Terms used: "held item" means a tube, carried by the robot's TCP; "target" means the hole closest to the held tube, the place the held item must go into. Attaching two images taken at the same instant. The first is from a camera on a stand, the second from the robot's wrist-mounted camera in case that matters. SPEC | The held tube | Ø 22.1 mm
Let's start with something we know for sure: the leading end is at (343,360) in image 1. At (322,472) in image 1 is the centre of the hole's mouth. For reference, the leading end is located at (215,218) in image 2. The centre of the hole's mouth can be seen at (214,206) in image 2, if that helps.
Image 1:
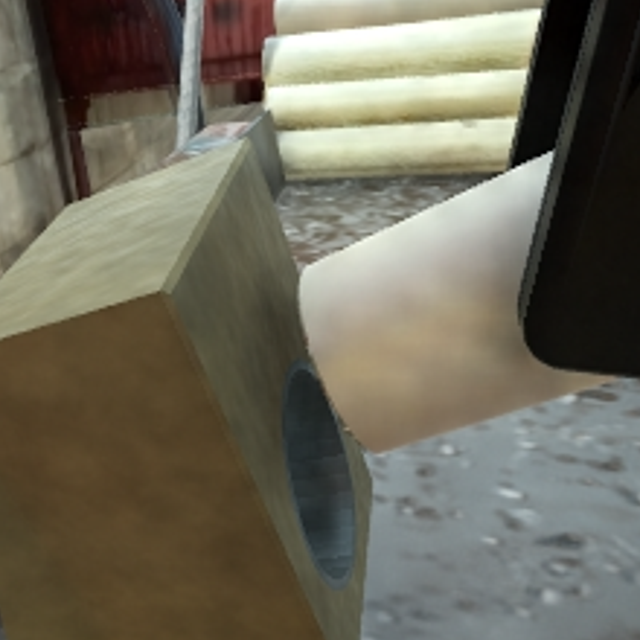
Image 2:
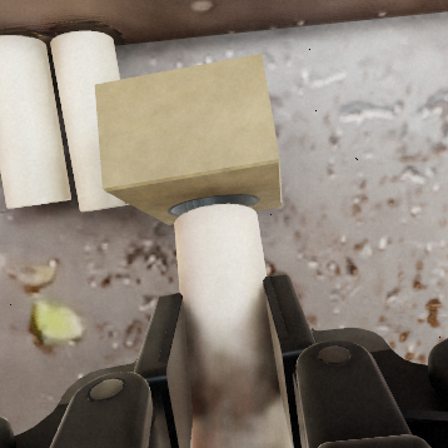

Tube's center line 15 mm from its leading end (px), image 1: (482,305)
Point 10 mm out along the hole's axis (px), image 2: (218,239)
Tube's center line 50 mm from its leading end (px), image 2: (240,427)
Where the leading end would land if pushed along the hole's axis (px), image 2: (212,196)
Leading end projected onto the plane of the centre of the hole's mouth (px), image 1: (289,372)
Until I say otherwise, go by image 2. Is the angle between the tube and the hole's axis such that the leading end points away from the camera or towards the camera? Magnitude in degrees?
Away, 9°
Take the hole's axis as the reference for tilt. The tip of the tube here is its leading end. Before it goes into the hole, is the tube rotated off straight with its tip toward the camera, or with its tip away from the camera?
It's rotated with its tip away from the camera.
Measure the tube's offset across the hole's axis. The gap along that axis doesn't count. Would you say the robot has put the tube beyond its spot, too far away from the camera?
No
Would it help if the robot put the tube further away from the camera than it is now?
Yes
